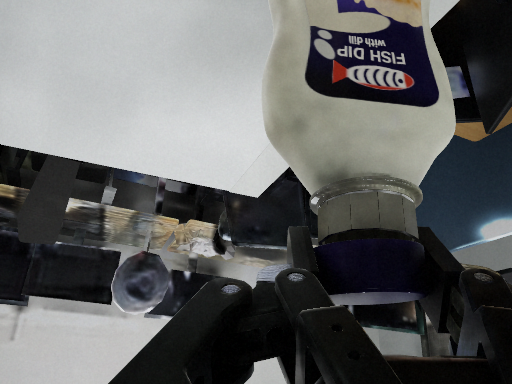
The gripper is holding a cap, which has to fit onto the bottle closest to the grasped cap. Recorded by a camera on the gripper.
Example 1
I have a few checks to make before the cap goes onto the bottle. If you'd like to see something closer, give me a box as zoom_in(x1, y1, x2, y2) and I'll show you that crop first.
zoom_in(260, 160, 470, 370)
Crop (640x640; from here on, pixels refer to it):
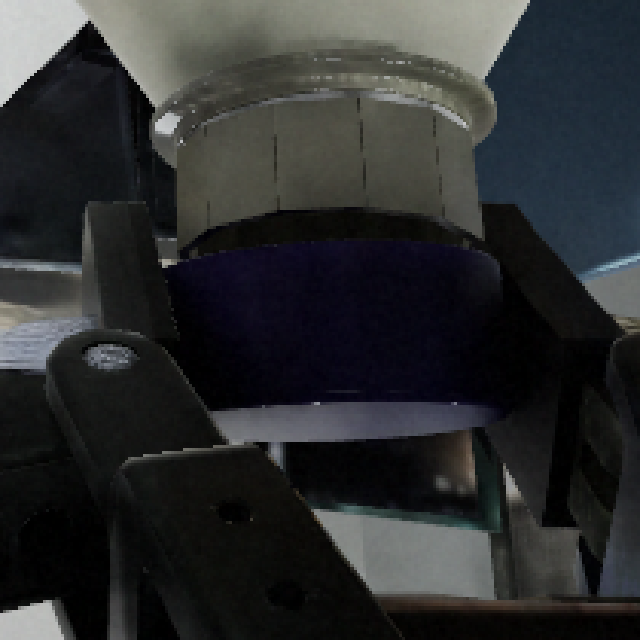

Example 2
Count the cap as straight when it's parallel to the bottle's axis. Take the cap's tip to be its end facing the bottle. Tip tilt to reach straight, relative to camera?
5° away from the camera.

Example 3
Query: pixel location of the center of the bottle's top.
(328, 259)

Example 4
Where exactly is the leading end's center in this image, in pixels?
(313, 277)

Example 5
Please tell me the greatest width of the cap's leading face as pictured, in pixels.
360 px

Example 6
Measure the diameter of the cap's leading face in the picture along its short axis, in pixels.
74 px

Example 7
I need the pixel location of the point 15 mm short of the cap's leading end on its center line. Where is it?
(324, 407)

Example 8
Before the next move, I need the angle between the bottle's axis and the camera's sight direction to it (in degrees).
72 deg

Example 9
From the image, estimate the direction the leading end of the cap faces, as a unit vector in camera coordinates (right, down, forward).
[0.00, -0.94, 0.34]

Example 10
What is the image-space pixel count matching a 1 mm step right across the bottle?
8.7

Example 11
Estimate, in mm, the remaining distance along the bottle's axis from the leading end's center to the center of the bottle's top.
2 mm

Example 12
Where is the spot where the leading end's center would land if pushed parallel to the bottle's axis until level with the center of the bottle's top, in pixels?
(312, 258)

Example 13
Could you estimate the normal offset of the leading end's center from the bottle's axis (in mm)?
2 mm
